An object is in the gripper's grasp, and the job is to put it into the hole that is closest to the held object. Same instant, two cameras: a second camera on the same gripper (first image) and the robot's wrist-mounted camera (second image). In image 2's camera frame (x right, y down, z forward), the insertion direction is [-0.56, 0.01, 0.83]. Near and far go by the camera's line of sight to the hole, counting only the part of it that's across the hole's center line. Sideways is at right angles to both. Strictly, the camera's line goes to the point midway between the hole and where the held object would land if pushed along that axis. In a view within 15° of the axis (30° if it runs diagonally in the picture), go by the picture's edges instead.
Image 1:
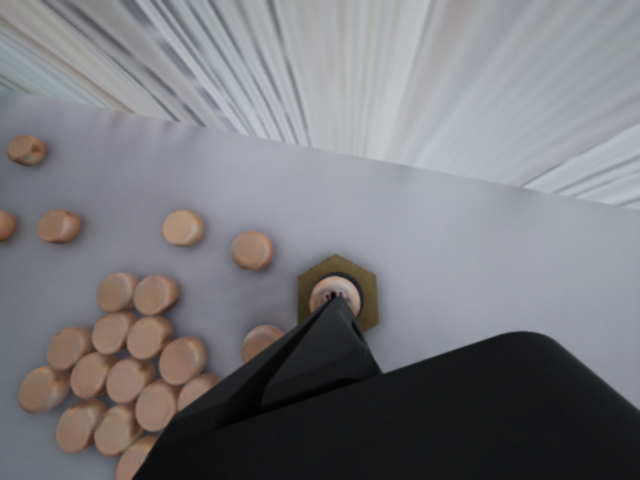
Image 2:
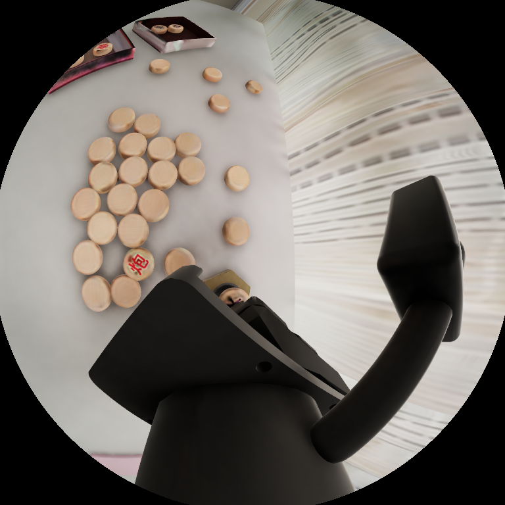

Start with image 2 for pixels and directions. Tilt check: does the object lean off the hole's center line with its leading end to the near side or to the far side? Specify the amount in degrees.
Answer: 16 degrees to the far side

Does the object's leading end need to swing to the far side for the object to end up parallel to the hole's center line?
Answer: no

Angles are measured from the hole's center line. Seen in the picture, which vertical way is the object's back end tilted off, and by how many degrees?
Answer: Down, 8°

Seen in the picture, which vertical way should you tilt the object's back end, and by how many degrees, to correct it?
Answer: Up, 8°

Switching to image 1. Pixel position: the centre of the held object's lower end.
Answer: x=336, y=299

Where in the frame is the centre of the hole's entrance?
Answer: x=336, y=299

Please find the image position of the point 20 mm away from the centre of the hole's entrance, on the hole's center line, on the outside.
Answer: x=335, y=300

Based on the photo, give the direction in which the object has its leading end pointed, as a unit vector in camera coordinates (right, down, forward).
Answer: [0.22, -0.07, 0.97]

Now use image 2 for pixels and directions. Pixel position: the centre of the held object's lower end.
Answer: x=233, y=301

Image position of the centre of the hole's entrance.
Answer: x=227, y=299

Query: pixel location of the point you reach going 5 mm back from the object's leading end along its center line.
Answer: x=234, y=303

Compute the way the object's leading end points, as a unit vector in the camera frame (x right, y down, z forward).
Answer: [-0.29, 0.03, 0.96]

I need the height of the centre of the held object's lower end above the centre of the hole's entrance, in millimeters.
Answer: 11.4

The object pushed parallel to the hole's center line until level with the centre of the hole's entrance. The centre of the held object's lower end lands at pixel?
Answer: x=227, y=299

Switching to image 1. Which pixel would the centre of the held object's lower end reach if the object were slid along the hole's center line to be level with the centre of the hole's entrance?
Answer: x=336, y=298

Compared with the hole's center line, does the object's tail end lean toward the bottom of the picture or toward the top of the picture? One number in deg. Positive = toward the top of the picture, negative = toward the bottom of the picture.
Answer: -16

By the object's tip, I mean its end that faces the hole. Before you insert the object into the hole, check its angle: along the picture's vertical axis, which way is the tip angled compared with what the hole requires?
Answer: Up
